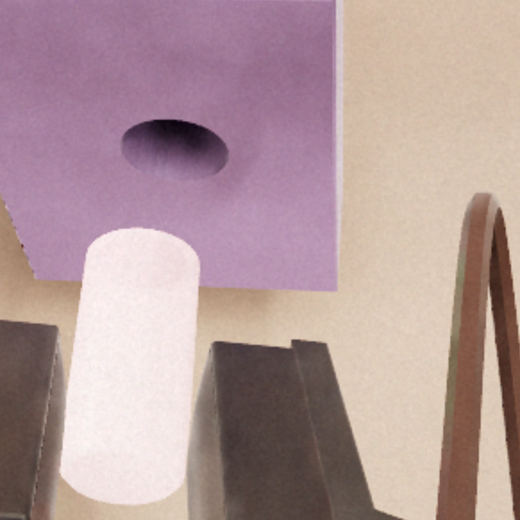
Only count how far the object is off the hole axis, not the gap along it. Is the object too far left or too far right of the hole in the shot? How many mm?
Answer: Left, 2 mm
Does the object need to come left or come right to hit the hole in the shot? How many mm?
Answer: Right, 2 mm
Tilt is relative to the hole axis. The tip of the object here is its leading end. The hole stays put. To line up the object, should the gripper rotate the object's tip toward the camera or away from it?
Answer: Rotate the tip 7° toward the camera.
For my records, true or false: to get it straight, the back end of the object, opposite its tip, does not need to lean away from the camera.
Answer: False
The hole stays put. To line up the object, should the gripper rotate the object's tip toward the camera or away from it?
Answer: Rotate the tip 7° toward the camera.
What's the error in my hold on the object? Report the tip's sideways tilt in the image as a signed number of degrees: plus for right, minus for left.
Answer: -2°
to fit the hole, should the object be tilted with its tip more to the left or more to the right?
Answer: right
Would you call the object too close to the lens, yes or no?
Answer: Yes
